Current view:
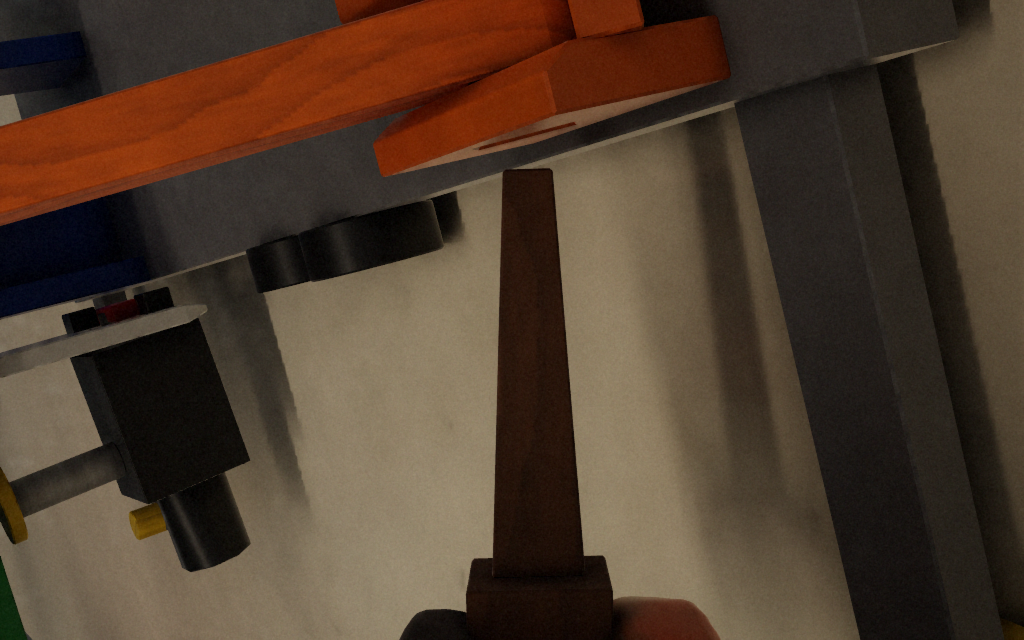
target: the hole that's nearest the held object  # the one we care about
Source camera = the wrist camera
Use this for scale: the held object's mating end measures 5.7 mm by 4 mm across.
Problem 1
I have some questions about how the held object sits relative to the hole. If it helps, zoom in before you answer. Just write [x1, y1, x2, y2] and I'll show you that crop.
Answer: [400, 90, 830, 520]
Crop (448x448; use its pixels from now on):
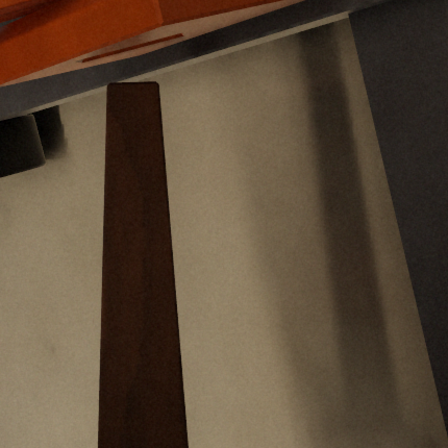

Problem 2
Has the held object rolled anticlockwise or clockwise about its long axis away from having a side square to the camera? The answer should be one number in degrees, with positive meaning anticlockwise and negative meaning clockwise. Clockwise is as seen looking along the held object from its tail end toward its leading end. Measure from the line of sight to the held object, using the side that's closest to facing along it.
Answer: 0

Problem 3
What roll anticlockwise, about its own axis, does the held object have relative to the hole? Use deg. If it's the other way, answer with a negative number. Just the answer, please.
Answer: -5

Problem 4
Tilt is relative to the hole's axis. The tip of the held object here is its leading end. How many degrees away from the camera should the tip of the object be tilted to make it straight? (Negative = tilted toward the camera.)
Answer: -2°

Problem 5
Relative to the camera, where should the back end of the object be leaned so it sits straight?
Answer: Away from the camera
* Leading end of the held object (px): [132, 83]
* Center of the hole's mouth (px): [129, 47]
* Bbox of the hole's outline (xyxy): [80, 33, 176, 61]
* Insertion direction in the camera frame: [-0.27, -0.96, -0.09]
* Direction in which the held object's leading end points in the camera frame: [-0.03, -1.00, -0.07]
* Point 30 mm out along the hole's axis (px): [212, 352]
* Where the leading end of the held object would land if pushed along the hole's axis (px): [123, 49]
